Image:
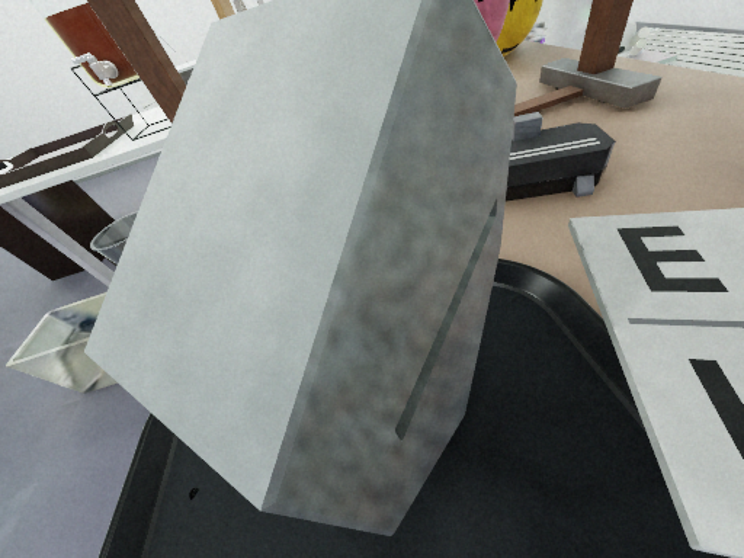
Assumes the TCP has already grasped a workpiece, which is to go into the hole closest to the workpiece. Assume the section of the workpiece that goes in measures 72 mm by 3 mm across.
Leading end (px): (608, 324)
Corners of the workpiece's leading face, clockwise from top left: (570, 218), (701, 545), (688, 546), (567, 226)
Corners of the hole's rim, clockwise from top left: (497, 195), (496, 216), (401, 442), (394, 430)
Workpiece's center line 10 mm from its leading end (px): (667, 326)
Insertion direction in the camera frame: [-0.85, -0.21, 0.48]
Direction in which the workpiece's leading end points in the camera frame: [-0.95, 0.00, 0.30]
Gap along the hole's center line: 32 mm
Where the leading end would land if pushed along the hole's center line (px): (461, 290)

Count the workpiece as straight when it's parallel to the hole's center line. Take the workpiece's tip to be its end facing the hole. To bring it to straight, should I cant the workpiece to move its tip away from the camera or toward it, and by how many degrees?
Tip away from the camera, 12°

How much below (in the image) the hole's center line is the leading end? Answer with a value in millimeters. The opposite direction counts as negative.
-1

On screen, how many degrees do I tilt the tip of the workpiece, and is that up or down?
13°, up

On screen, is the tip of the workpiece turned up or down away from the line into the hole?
down

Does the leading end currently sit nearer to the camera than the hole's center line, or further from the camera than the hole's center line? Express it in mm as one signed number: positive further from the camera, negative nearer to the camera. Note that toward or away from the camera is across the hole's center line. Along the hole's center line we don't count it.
+1
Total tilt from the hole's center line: 18°
